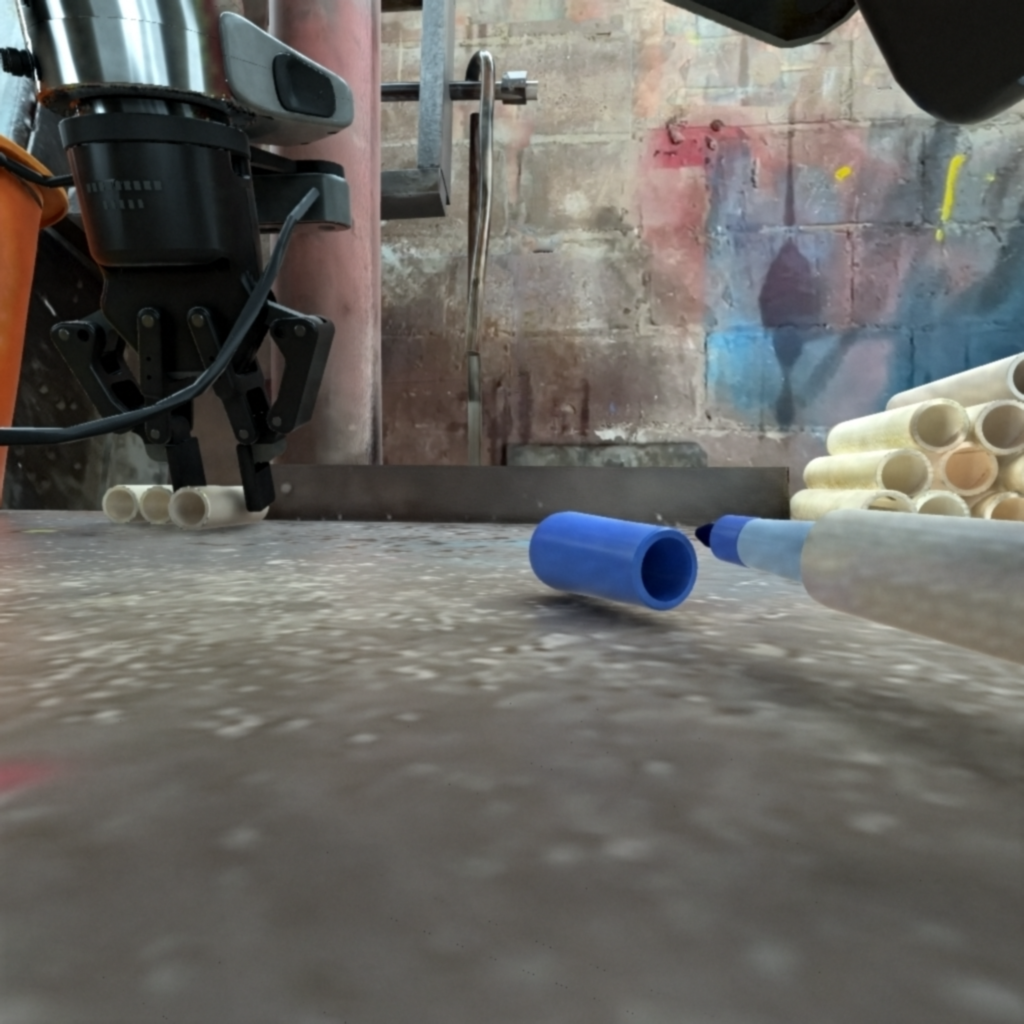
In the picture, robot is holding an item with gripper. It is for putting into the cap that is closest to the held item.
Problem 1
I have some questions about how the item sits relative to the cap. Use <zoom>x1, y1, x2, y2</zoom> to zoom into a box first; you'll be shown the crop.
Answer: <zoom>590, 400, 830, 640</zoom>
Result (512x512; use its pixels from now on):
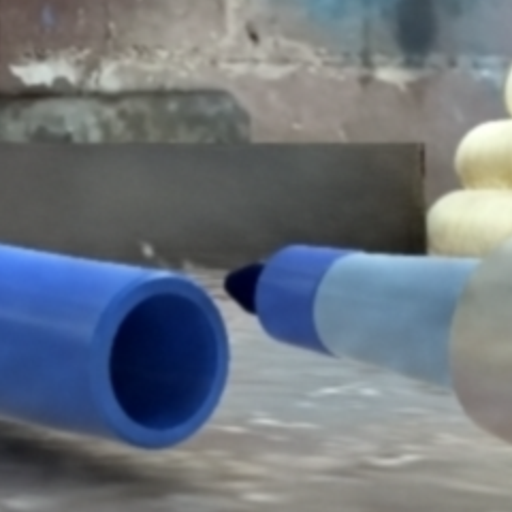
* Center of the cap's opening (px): [164, 361]
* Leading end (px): [230, 283]
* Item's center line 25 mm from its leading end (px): [493, 331]
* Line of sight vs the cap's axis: 40.7°
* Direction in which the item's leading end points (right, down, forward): [-0.42, -0.10, 0.90]
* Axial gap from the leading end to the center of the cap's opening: 3.5 mm
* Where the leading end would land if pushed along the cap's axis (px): [200, 280]

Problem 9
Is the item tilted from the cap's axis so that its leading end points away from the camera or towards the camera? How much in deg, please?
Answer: Away, 1.2°

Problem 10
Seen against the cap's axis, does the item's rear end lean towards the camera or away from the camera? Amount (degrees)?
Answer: Towards, 1.2°

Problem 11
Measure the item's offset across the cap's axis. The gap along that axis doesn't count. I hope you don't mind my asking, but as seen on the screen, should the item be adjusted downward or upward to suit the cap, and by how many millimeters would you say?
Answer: Downward, 7.1 mm

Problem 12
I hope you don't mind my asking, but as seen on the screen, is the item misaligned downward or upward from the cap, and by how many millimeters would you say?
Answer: Upward, 7.1 mm

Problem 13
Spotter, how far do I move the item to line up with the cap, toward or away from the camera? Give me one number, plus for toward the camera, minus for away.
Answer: +2.7 mm

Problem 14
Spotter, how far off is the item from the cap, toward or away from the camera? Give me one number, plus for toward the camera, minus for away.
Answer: -2.7 mm

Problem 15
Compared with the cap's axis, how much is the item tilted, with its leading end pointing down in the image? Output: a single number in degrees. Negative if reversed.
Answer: -3.4
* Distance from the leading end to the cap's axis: 7.6 mm
